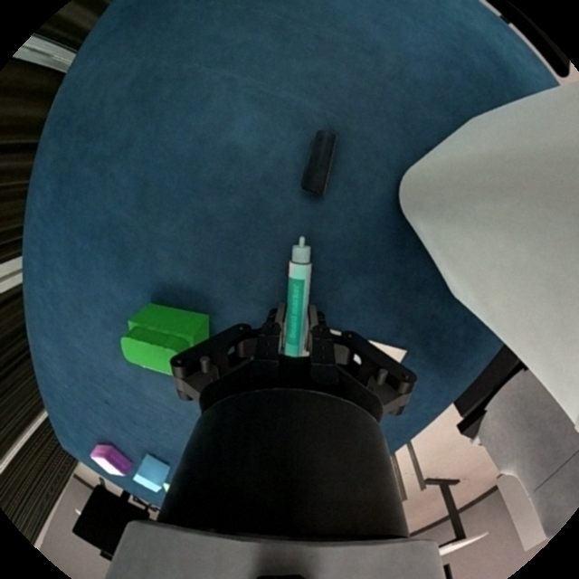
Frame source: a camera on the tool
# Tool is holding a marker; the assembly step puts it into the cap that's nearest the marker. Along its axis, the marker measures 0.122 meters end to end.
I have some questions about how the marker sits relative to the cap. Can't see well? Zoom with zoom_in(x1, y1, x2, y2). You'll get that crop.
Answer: zoom_in(210, 160, 380, 330)
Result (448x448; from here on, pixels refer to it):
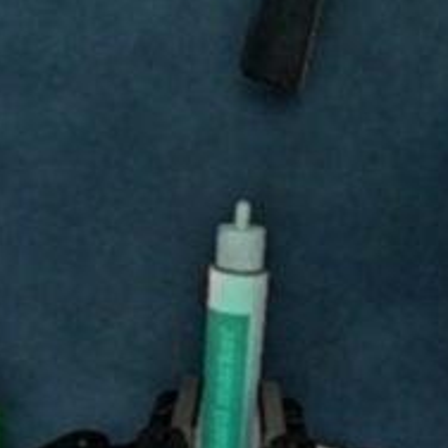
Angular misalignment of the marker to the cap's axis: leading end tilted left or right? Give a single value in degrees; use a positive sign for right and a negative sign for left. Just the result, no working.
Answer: -10
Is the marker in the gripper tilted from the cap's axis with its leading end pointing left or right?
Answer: left
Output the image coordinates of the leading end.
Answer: (243, 201)
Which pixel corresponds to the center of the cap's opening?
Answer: (270, 82)
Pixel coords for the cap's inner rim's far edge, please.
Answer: (270, 83)
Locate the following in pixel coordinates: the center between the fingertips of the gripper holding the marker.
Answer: (228, 417)
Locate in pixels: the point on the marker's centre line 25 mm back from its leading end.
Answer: (237, 289)
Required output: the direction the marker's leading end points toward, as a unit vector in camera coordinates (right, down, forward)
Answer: [0.05, -0.94, -0.33]
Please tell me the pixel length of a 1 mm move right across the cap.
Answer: 3.8
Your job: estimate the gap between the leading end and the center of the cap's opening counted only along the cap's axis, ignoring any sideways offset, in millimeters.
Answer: 33.1
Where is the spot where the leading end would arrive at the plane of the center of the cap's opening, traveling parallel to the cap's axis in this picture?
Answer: (272, 83)
